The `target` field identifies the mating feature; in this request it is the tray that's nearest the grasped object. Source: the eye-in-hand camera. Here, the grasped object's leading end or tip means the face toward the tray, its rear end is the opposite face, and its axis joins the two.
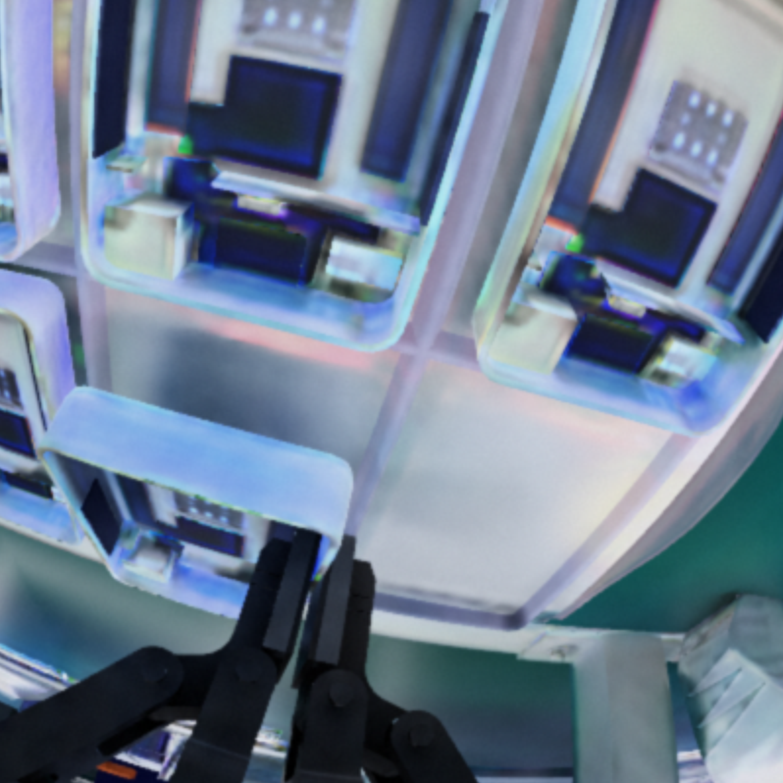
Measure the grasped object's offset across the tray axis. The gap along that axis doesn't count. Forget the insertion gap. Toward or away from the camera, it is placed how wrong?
Too far away from the camera
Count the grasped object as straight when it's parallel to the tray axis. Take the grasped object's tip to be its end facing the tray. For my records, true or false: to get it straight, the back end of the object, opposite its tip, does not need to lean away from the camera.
True
